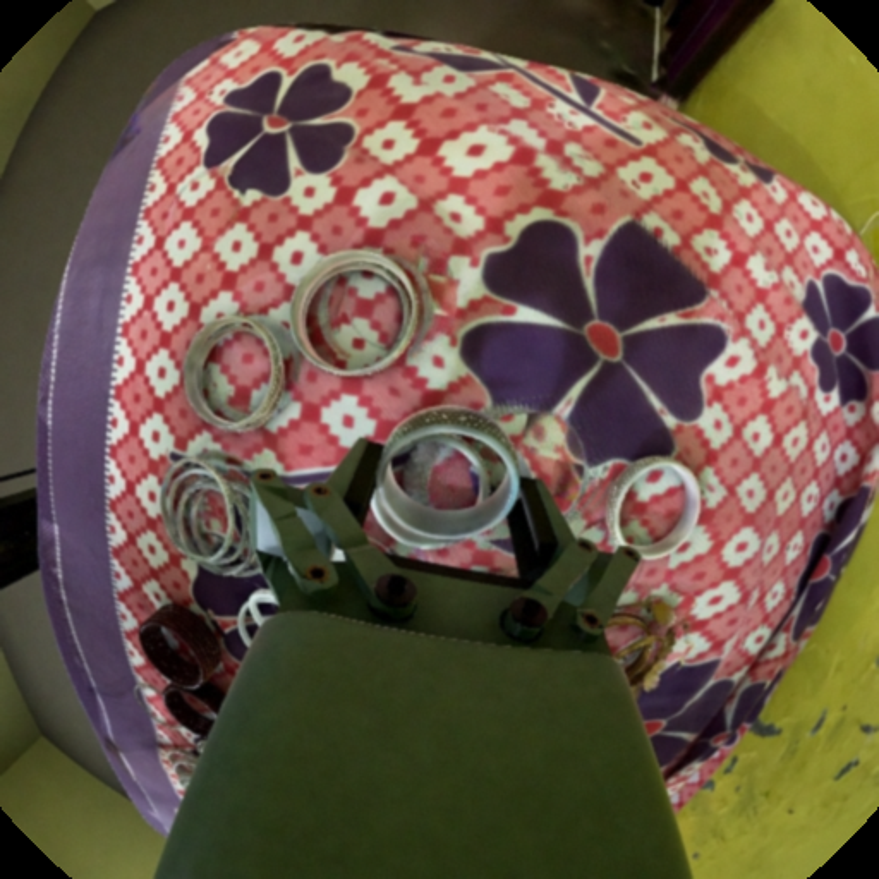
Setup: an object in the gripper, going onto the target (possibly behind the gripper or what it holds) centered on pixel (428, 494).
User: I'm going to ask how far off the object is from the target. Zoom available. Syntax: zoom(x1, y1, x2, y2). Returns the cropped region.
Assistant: zoom(300, 270, 590, 560)
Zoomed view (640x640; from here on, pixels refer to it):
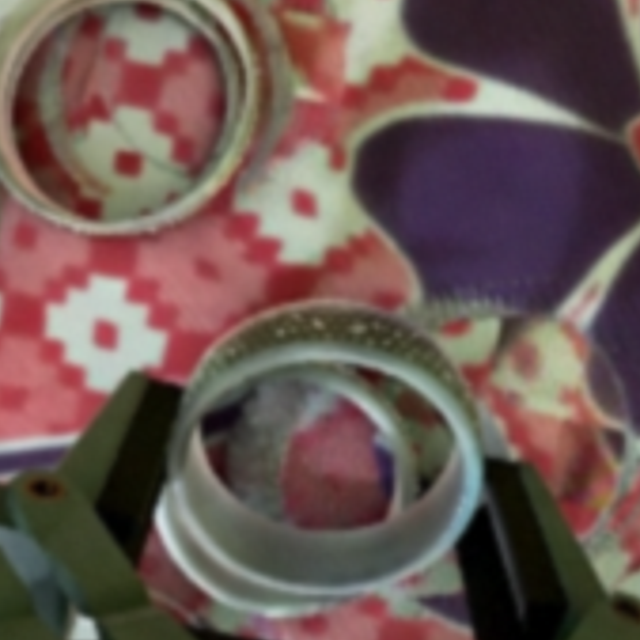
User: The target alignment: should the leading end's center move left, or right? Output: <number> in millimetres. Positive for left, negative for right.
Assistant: 10.5
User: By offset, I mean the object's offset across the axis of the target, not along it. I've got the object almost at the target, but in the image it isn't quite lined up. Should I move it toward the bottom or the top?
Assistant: bottom
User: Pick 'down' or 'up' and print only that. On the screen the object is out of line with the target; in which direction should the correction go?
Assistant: down
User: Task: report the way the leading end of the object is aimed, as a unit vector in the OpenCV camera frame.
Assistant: [0.05, -0.51, 0.86]
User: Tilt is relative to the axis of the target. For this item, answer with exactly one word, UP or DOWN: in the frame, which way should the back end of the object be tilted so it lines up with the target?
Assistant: UP
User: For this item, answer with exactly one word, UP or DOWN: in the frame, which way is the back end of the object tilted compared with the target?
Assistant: DOWN
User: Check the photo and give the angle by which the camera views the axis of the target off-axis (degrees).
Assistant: 16°
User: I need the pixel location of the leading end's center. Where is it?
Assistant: (327, 431)
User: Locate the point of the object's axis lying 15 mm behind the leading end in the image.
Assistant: (324, 472)
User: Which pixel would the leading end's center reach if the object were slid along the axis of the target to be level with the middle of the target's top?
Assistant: (327, 419)
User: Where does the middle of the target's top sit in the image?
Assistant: (282, 495)
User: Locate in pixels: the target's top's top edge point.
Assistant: (281, 360)
